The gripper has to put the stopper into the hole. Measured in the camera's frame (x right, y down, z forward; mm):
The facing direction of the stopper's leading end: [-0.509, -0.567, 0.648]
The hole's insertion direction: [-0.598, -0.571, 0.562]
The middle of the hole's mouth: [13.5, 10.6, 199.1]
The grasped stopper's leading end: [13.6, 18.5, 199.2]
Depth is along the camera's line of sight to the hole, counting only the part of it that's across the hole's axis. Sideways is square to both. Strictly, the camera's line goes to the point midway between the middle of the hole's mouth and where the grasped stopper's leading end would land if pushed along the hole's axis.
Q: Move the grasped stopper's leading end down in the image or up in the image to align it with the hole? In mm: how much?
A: up, 5.7 mm
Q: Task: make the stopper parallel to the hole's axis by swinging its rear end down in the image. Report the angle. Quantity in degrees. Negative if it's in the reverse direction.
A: -3.4
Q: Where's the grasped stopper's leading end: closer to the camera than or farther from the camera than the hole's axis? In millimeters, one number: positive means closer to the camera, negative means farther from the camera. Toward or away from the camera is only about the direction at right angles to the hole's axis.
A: -3.3
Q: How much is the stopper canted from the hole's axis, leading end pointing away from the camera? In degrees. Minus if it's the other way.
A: +6.2
